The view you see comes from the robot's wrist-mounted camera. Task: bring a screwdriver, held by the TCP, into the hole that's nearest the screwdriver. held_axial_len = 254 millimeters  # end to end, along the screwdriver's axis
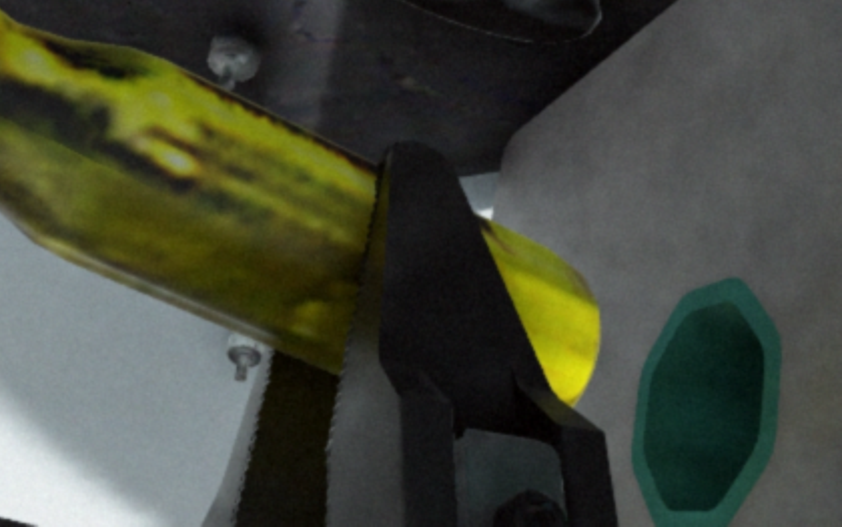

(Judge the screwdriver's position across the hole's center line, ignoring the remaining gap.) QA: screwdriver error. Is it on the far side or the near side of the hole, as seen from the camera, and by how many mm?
Near side, 3.5 mm

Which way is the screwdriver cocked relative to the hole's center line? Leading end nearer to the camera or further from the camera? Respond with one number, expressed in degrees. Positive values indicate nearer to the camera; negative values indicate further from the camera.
-8

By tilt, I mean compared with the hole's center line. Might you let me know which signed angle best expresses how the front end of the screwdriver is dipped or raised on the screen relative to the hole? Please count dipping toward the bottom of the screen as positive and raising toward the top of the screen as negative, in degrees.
+8°

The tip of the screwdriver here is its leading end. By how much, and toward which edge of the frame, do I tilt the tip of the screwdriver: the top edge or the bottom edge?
8° toward the top edge
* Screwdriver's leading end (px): (560, 363)
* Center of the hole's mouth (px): (699, 404)
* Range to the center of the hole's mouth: 14.1 cm
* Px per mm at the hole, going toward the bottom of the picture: 8.1
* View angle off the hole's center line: 60°
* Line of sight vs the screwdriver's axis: 59°
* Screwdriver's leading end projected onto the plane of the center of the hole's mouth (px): (714, 408)
